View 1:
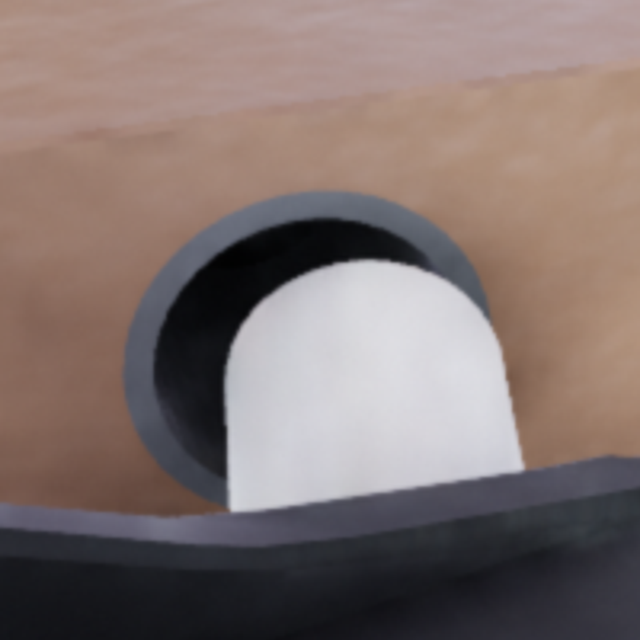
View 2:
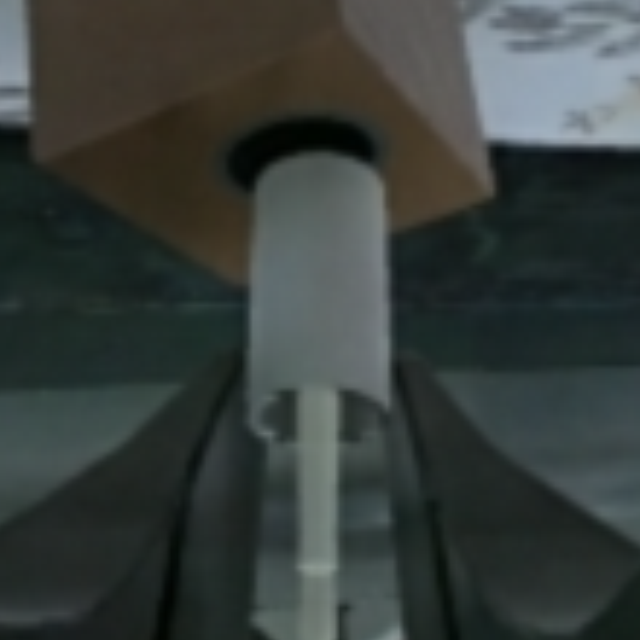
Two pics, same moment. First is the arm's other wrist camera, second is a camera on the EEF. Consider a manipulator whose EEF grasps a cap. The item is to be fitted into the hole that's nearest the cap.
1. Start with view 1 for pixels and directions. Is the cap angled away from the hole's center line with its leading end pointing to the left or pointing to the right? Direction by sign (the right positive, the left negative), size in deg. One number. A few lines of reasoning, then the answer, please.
Leading end at (364, 371)
10 mm back along its center line: (376, 479)
If it were straight, that would be at (406, 467)
The difference has a component of 32.3 px to the left
At about 19.01 px/mm, that's 32.3 / 19.01 = 1.7 mm
Its back end leans asin(1.7 / 10) = 10° that way, so its leading end points to the right
Answer: 10
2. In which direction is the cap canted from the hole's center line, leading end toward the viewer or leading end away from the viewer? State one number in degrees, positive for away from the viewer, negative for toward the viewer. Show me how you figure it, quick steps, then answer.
Leading end at (364, 371)
10 mm back along its center line: (376, 479)
If it were straight, that would be at (406, 467)
The difference has a component of 0.9 px away from the viewer
At about 15.47 px/mm, that's 0.9 / 15.47 = 0.1 mm
Its back end leans asin(0.1 / 10) = 1° that way, so its leading end points toward the viewer
Answer: -1
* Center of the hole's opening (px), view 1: (311, 361)
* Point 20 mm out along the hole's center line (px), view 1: (393, 559)
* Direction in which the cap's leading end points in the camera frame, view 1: [-0.13, -0.64, 0.76]
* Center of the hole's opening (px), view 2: (301, 160)
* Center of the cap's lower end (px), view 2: (319, 189)
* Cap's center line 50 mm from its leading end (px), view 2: (317, 593)
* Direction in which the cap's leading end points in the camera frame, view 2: [-0.01, -0.90, 0.44]
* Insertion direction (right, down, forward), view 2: [-0.13, -0.94, 0.33]
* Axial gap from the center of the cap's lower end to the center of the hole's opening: 3.1 mm
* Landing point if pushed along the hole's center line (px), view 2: (316, 166)
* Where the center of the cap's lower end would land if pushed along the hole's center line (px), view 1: (351, 343)
